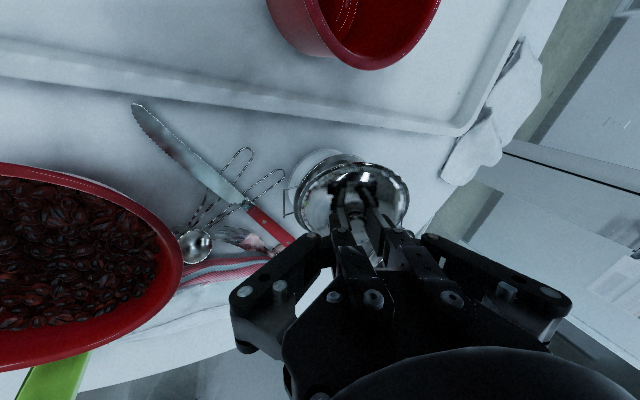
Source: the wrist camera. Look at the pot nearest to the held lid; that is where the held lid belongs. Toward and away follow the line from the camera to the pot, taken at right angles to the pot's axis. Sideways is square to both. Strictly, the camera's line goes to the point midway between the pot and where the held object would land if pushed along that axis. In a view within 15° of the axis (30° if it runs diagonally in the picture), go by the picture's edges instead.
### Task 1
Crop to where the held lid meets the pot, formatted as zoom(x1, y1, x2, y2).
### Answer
zoom(230, 50, 510, 330)
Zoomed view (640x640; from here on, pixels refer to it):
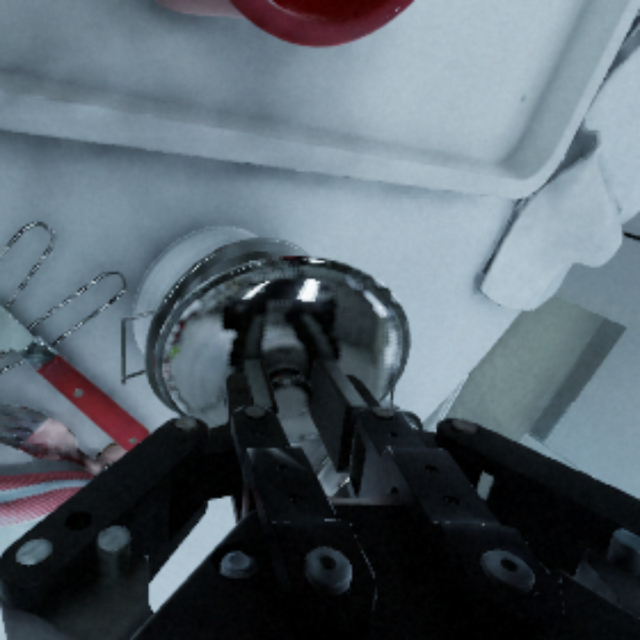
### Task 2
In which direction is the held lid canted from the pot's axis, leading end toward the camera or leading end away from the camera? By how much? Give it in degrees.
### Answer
away, 12°
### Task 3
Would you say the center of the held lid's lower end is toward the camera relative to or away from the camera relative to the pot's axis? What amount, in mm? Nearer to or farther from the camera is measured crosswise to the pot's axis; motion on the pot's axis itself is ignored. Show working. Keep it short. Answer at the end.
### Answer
Leading end at [280, 363], pot at [243, 338]
Gap along the axis ≈ 45.8 mm
Pushed straight on, it lands at [222, 308]
Its miss has a component of 35.3 px toward the camera
Scale that way ≈ 1.56 px/mm
Offset = 35.3 / 1.56 = 22.6 mm
=> toward, 22.6 mm
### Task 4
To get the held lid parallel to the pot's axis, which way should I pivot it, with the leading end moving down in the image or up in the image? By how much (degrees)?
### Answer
down, 24°
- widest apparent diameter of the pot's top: 209 px
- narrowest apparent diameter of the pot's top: 149 px
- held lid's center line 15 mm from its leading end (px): [285, 392]
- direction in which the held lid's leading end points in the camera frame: [-0.01, -0.65, 0.76]
